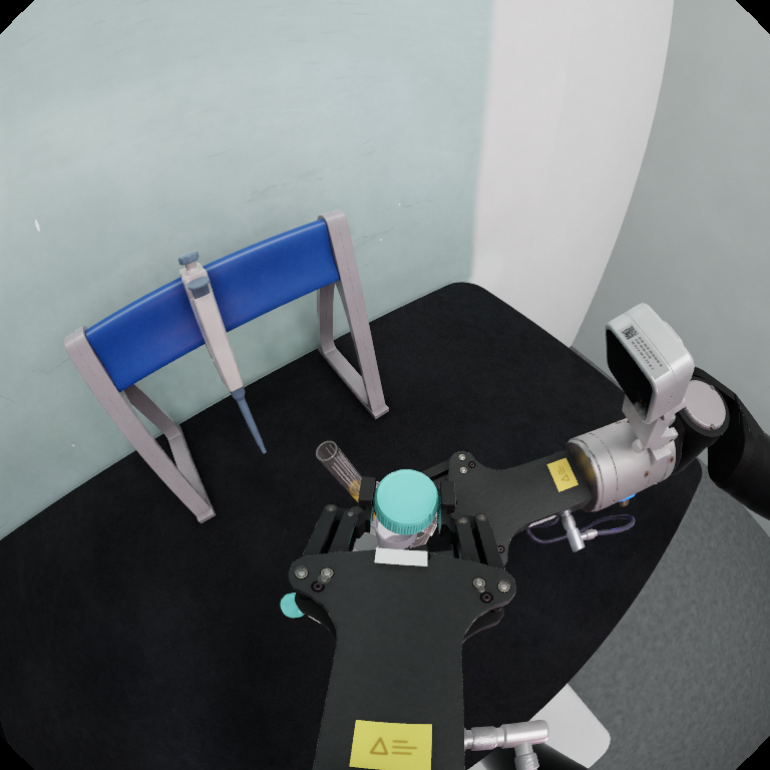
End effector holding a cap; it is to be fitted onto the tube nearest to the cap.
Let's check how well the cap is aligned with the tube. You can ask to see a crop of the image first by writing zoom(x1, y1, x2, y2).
zoom(350, 460, 460, 570)
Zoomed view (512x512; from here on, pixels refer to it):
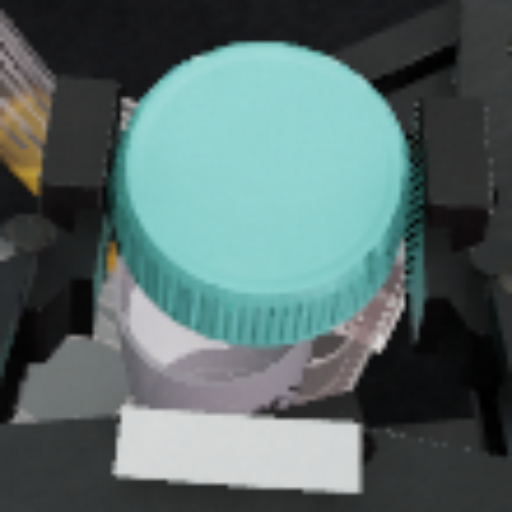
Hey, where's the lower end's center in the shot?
[259, 212]
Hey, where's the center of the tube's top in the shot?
[218, 287]
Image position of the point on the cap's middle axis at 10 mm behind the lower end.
[263, 179]
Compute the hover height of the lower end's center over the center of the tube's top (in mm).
27.1 mm
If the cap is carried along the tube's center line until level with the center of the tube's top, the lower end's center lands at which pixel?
[251, 279]
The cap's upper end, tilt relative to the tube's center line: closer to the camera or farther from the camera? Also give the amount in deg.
Farther, 2.6°
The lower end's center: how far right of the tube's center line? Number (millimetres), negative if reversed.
4.2
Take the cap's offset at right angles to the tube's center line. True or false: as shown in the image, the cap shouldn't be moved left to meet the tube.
False
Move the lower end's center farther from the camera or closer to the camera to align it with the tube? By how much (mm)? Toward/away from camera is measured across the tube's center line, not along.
Closer, 1.5 mm
